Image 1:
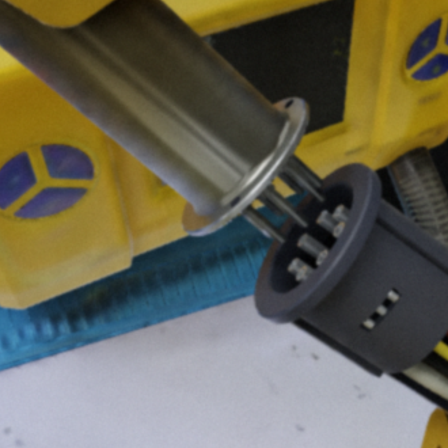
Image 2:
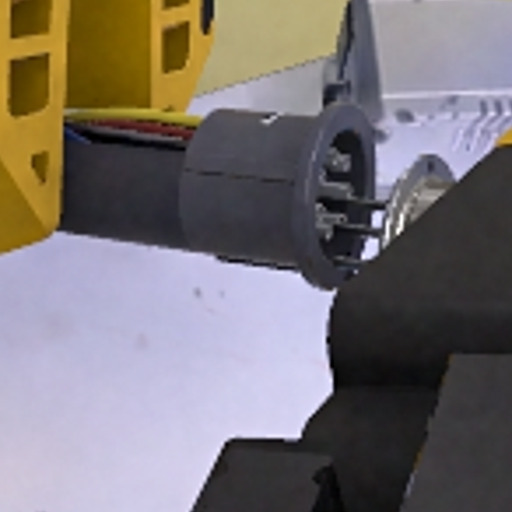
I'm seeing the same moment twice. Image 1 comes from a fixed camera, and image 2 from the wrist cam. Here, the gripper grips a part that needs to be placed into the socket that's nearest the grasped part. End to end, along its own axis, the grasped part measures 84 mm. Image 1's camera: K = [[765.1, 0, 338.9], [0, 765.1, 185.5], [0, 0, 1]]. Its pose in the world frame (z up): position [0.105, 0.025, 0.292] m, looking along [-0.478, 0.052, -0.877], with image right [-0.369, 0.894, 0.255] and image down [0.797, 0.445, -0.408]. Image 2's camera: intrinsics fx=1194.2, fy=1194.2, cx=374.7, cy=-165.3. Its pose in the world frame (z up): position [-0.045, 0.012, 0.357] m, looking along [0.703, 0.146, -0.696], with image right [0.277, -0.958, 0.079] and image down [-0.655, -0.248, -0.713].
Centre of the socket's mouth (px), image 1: (309, 236)
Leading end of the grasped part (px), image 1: (299, 213)
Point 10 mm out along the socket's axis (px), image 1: (260, 203)
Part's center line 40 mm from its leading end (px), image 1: (116, 51)
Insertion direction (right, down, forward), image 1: [0.76, 0.56, 0.34]
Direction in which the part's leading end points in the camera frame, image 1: [0.67, 0.63, 0.40]
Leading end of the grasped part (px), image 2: (350, 238)
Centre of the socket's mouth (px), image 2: (343, 194)
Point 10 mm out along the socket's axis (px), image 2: (400, 201)
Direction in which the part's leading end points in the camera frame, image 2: [-0.88, 0.05, 0.47]
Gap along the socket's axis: 1 mm
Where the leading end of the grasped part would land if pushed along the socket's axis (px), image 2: (342, 236)
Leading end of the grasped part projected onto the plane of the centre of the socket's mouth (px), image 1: (306, 218)
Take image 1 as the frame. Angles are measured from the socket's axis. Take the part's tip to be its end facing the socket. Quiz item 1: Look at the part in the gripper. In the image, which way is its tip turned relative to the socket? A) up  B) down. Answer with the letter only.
B
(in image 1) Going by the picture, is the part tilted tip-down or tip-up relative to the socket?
tip-down
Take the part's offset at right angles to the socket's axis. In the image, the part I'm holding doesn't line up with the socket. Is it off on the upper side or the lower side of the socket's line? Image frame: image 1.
upper
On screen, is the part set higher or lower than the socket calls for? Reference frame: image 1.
higher
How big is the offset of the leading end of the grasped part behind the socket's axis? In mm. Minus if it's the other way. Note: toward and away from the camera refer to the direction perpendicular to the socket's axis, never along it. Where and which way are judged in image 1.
+6
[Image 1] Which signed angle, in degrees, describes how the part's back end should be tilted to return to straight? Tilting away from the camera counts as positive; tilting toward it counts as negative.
+4°
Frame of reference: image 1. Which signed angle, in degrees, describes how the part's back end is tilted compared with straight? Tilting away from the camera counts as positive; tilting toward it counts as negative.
-4°
